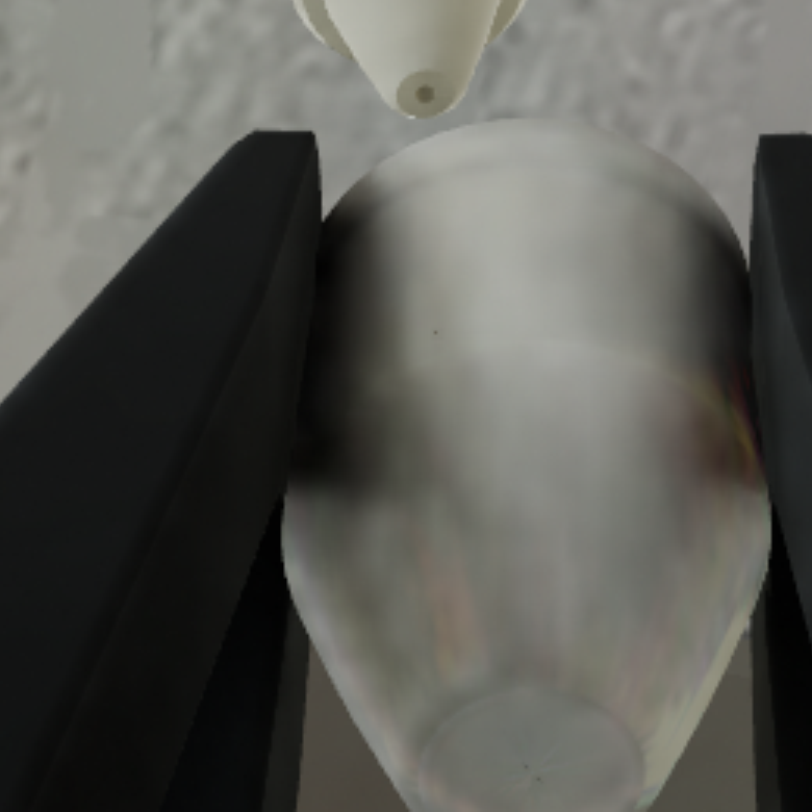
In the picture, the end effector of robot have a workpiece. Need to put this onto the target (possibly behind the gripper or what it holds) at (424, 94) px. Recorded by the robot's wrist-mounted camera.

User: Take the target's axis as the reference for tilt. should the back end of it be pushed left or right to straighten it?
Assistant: right

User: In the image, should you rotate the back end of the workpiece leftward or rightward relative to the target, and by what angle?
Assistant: Rightward, 3°

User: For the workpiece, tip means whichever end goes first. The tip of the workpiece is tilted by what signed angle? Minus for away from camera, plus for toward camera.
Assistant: -4°

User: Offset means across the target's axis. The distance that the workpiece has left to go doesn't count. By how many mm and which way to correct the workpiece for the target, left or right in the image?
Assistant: 4 mm left

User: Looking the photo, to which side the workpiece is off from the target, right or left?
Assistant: Right

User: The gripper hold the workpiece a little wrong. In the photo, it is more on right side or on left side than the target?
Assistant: Right side
